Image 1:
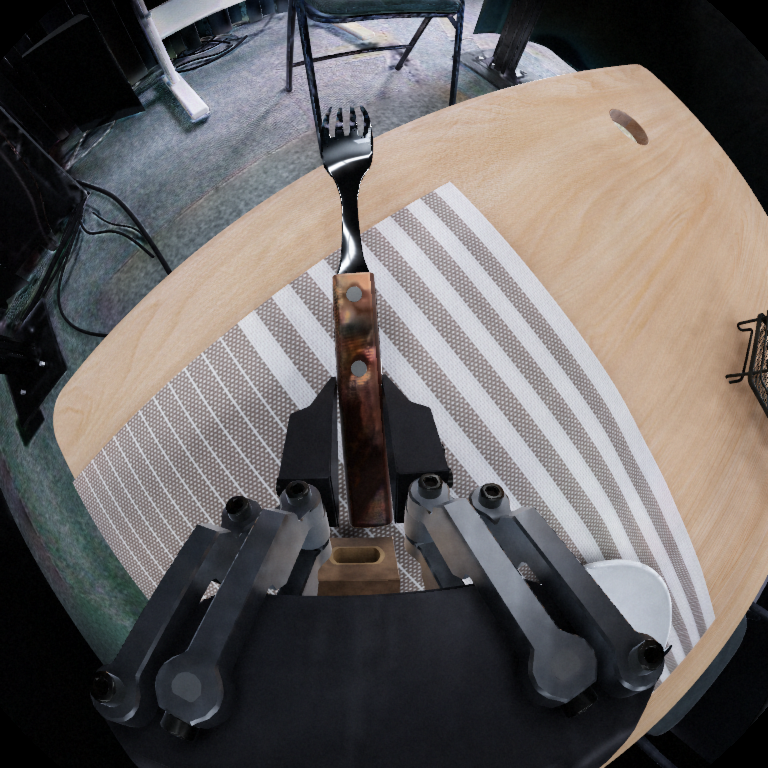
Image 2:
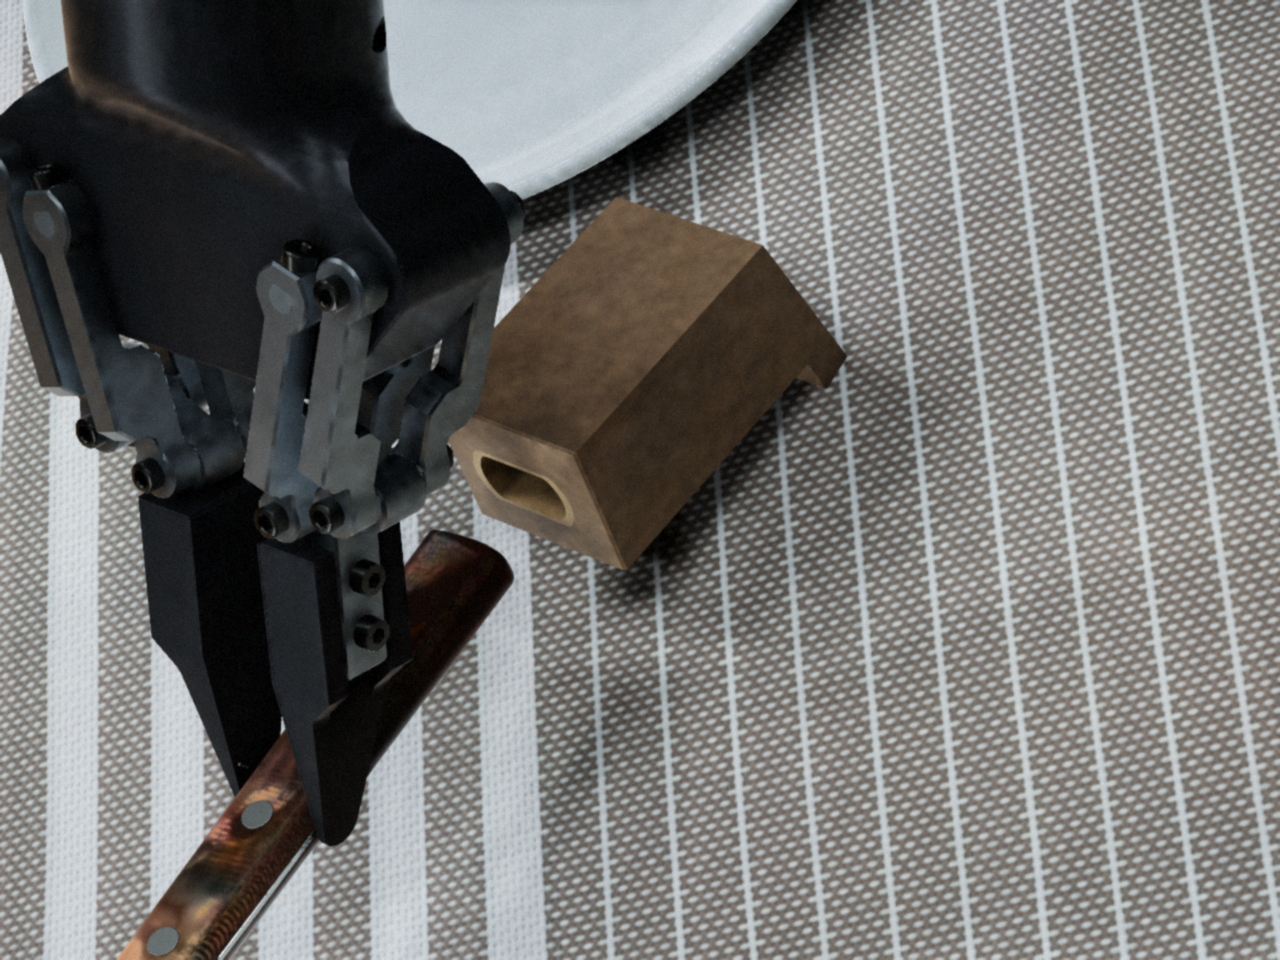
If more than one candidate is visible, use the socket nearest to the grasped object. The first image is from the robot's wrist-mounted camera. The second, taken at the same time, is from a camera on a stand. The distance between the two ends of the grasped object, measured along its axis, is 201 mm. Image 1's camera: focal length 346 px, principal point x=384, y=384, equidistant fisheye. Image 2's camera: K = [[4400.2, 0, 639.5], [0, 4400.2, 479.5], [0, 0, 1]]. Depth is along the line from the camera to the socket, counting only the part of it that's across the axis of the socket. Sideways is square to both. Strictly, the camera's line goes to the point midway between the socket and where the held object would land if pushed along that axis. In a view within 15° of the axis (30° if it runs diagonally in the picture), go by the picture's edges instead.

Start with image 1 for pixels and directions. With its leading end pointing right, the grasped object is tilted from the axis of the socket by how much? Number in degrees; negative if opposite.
+3
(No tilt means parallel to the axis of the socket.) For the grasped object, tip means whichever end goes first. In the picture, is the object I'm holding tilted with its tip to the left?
No
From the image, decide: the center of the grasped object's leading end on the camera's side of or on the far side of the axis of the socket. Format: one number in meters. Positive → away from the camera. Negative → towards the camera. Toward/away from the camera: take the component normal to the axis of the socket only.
+0.0084
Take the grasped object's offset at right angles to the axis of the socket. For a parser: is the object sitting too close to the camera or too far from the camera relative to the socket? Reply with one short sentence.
It is too far from the camera.
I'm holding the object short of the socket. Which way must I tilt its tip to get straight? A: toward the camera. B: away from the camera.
B
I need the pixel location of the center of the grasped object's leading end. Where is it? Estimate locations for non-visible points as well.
x=371, y=525
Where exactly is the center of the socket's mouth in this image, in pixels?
x=356, y=555
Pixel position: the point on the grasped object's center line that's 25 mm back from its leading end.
x=366, y=468
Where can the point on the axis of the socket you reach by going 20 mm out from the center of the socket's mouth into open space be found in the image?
x=354, y=512
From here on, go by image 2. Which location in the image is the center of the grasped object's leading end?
x=478, y=547
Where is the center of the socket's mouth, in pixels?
x=523, y=488
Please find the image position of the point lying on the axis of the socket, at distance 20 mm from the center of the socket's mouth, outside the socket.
x=450, y=568
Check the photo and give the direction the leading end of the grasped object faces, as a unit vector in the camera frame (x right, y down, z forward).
[0.54, -0.74, 0.41]
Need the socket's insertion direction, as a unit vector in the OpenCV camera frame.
[0.60, -0.68, 0.42]
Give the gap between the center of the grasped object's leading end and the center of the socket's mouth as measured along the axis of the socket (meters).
0.0093
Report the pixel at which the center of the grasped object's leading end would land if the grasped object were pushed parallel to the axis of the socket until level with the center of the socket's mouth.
x=511, y=510
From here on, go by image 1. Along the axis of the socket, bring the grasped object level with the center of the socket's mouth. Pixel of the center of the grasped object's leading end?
x=371, y=543
